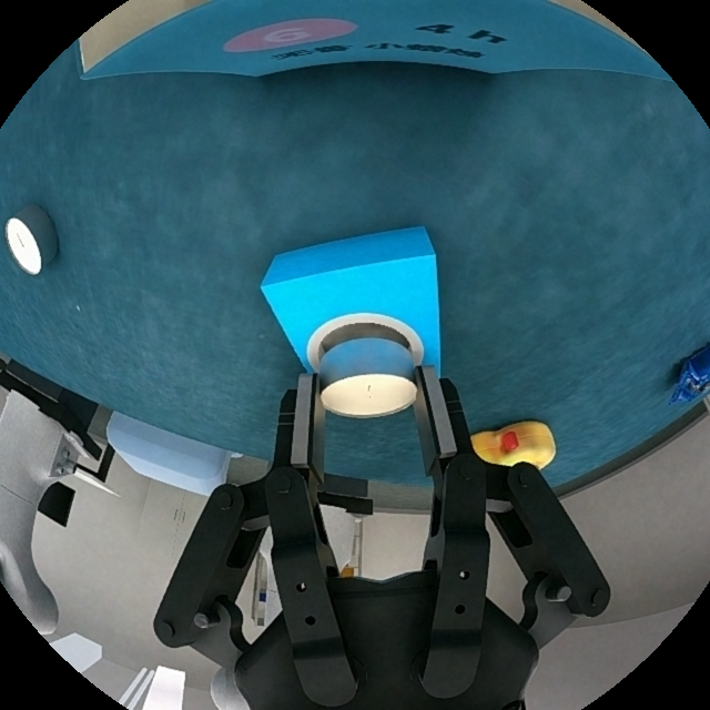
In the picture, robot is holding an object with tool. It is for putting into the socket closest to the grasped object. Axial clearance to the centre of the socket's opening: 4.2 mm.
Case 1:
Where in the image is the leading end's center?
(366, 365)

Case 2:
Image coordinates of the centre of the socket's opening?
(365, 357)

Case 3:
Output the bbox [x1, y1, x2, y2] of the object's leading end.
[320, 337, 412, 387]

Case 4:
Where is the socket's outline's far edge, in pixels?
(364, 384)

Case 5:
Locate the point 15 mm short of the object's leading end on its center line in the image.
(368, 399)

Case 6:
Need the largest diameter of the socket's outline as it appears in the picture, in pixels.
95 px

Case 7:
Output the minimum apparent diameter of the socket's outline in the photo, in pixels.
62 px

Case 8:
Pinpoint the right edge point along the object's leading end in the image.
(412, 363)

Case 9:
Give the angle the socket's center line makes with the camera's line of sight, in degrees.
50 degrees

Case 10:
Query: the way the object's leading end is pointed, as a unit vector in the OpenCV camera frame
[-0.04, -0.82, 0.56]

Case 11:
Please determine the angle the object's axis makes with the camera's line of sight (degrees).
58 degrees

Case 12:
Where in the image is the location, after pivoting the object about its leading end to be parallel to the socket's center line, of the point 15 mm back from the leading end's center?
(366, 396)

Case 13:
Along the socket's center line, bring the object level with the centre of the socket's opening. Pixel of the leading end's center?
(366, 358)

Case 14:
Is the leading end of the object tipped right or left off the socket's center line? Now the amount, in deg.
left, 4 degrees

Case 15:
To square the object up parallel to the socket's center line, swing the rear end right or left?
left

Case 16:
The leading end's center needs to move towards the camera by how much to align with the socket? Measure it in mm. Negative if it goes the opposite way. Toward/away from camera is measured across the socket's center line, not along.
0.2

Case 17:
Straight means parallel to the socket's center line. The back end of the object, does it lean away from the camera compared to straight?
Yes

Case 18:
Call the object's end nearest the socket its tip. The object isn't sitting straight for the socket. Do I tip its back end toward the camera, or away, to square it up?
Toward

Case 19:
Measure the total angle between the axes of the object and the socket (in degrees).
8 degrees
